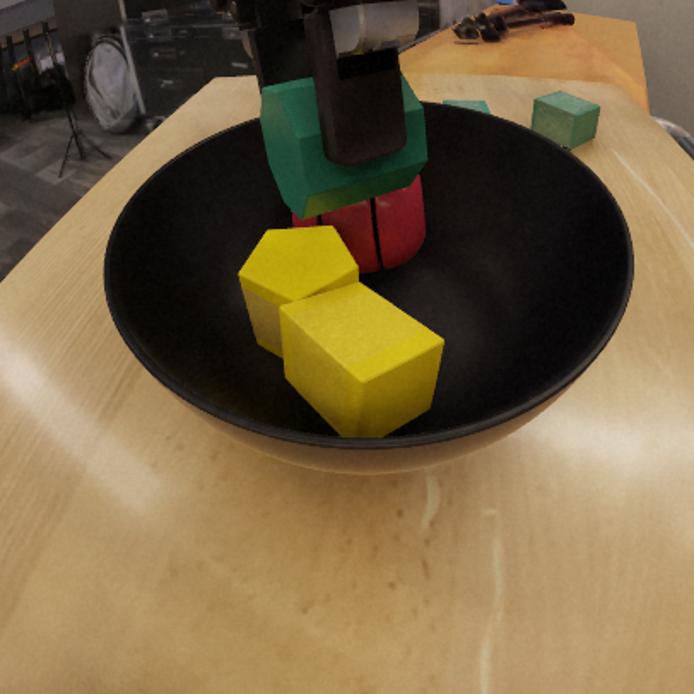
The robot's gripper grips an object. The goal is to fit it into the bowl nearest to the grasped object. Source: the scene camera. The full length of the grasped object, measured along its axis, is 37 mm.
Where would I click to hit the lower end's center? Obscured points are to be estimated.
[347, 194]
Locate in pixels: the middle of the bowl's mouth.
[367, 198]
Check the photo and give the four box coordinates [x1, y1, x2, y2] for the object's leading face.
[282, 171, 413, 222]
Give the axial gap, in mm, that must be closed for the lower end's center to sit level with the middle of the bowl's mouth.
4.2 mm
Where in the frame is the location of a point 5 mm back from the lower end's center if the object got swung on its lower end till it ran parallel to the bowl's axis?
[346, 180]
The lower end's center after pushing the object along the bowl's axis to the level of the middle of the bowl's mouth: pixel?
[348, 205]
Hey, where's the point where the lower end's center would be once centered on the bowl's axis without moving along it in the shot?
[366, 187]
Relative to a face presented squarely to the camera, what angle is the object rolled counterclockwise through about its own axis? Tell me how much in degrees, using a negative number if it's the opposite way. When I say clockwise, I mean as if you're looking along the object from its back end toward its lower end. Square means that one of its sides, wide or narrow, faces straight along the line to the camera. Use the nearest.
23
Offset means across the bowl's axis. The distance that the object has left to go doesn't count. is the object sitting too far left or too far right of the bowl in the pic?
too far left
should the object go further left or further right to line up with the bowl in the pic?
further right
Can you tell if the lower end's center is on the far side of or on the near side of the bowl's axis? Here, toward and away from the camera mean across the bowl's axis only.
near side
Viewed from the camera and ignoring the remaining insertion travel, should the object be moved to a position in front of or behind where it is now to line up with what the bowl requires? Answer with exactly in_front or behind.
behind
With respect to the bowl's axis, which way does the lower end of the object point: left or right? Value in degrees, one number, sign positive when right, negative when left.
4
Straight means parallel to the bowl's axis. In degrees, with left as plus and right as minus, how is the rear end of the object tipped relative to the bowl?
+4°
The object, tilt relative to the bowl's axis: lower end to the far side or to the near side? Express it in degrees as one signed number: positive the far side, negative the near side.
-10
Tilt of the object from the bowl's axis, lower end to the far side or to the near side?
near side
